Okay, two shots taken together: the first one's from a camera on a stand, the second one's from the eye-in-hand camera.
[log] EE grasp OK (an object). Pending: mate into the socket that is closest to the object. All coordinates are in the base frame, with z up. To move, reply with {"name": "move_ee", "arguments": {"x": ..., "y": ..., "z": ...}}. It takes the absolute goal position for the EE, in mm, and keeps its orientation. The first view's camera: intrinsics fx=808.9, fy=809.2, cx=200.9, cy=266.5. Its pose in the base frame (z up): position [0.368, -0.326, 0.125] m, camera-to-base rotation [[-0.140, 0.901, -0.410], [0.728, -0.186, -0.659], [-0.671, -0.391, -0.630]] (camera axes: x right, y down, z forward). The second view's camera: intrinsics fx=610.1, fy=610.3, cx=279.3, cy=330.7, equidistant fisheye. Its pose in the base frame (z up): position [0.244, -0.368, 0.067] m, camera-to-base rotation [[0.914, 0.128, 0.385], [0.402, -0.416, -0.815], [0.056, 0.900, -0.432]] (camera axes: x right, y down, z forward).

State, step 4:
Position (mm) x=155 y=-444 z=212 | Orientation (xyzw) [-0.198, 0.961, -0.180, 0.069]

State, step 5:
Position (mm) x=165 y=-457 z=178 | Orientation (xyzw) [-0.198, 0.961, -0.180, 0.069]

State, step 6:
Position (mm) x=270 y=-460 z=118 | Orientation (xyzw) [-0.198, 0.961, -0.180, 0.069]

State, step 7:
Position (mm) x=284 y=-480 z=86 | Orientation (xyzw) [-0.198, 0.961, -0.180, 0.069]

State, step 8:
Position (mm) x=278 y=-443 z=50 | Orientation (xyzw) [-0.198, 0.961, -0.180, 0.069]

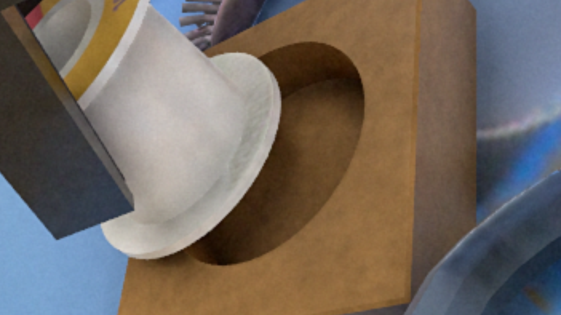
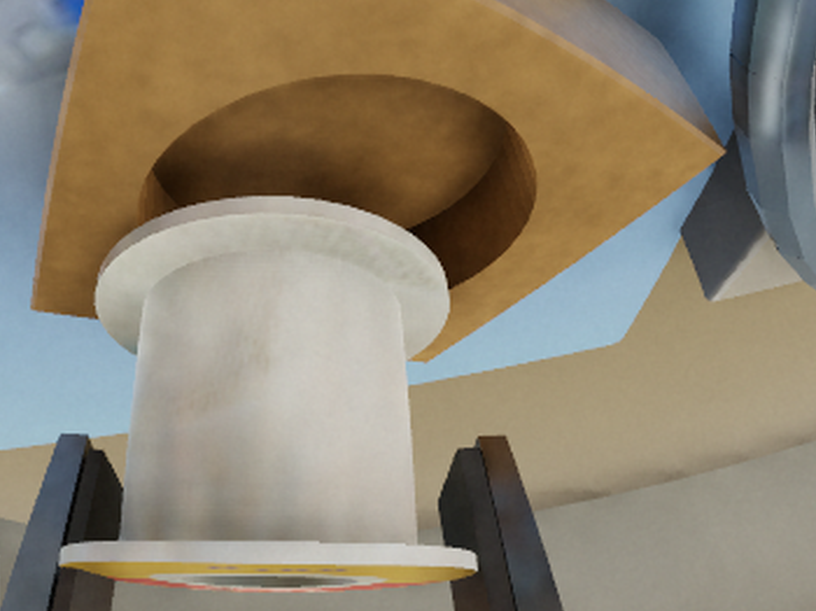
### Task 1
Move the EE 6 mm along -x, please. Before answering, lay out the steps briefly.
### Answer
Now at x=278 y=-443 z=50
Move by x=-6 y=0 z=0
x: 278 - 6 = 272
y: -443 + 0 = -443
z: 50 + 0 = 50
So: {"name": "move_ee", "arguments": {"x": 272, "y": -443, "z": 50}}
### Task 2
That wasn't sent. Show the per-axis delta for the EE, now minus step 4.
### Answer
x=123 y=1 z=-162
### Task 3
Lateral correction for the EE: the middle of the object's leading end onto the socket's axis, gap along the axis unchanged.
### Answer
{"name": "move_ee", "arguments": {"x": 280, "y": -426, "z": 50}}
